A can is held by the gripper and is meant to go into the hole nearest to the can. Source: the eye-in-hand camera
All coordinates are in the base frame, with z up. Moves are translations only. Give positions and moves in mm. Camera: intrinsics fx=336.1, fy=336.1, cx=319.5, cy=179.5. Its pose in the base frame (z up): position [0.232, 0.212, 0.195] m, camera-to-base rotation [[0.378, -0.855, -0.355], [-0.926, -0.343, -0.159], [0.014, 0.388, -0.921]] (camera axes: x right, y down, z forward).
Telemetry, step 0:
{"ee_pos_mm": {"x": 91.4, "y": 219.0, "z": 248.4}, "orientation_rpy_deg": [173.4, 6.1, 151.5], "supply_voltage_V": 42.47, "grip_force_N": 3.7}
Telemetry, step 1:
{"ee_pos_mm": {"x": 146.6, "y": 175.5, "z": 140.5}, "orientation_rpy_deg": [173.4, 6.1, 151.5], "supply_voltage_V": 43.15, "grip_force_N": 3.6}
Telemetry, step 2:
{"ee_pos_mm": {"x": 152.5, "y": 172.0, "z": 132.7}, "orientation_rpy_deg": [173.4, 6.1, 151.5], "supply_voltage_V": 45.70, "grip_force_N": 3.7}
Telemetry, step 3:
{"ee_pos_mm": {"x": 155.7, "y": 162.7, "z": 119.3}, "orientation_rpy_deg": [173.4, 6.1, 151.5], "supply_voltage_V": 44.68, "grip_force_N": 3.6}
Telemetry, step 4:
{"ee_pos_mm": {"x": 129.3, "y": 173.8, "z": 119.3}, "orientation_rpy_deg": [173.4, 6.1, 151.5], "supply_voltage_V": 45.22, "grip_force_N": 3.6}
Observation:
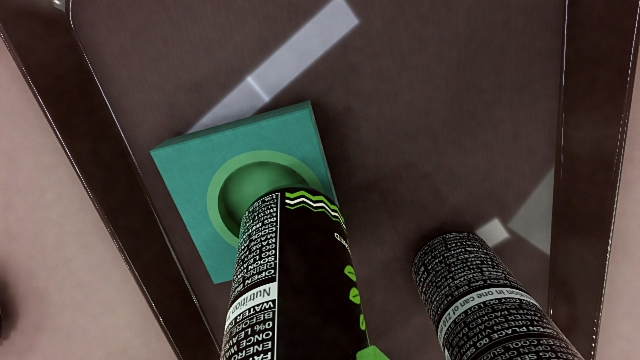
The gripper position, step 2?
{"x": 152.5, "y": 172.0, "z": 132.7}
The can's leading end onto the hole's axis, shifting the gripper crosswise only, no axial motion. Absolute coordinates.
{"x": 124.2, "y": 188.0, "z": 119.3}
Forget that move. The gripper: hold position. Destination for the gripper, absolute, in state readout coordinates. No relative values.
{"x": 129.3, "y": 173.8, "z": 119.3}
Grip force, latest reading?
3.6 N
